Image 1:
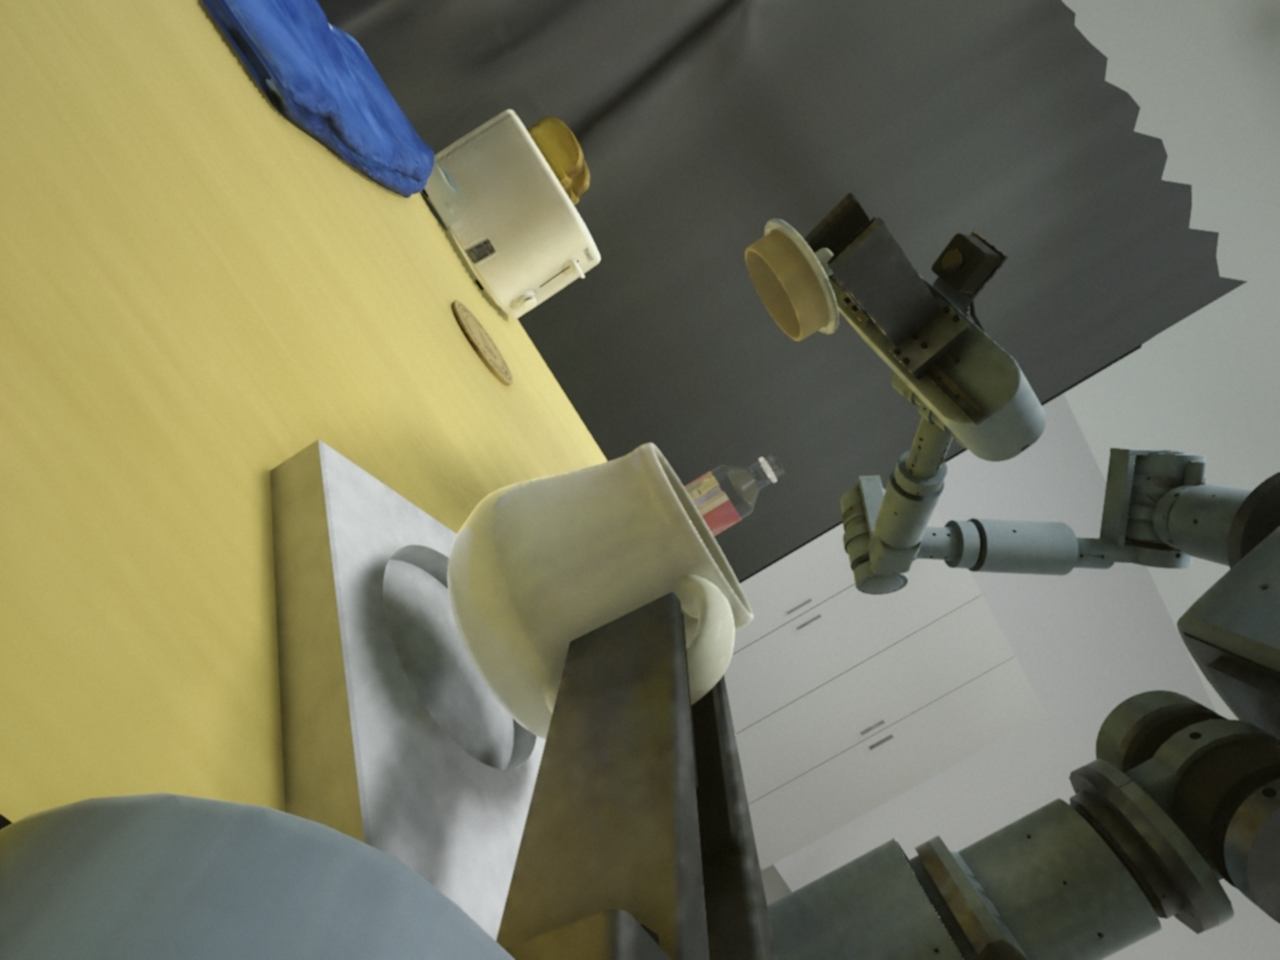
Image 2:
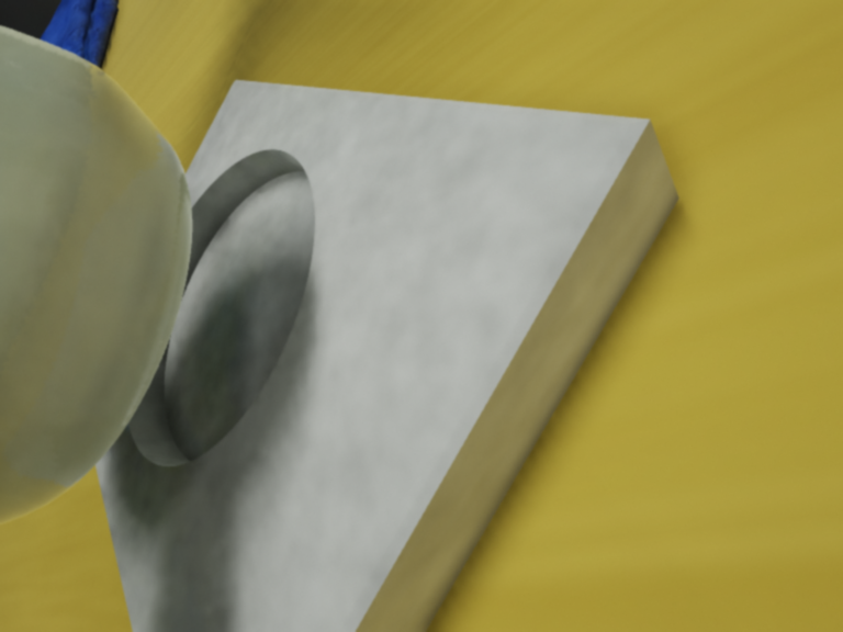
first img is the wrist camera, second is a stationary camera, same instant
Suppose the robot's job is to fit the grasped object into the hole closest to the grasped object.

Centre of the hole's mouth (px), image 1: [468, 649]
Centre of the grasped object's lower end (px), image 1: [510, 638]
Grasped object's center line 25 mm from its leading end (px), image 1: [576, 600]
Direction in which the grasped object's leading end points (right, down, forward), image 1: [-0.86, 0.51, 0.11]
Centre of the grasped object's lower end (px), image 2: [112, 315]
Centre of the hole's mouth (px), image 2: [206, 295]
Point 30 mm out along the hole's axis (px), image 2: [67, 246]
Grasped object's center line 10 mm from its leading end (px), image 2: [55, 301]
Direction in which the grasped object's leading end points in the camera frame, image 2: [0.59, 0.28, 0.76]
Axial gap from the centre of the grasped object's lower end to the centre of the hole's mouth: 20 mm
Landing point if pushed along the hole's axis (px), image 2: [202, 340]
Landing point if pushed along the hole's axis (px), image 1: [459, 669]

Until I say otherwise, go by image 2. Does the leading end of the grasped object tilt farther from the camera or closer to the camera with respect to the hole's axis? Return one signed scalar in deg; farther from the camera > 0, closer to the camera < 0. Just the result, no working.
1

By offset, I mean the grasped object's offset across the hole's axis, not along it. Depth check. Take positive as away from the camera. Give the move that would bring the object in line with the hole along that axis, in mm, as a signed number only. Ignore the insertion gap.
+7

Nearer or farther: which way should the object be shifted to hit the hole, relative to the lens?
Farther

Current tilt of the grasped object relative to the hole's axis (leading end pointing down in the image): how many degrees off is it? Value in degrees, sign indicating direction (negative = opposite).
-1

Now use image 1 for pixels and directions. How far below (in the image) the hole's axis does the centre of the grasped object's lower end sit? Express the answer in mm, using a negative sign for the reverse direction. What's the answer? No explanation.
4
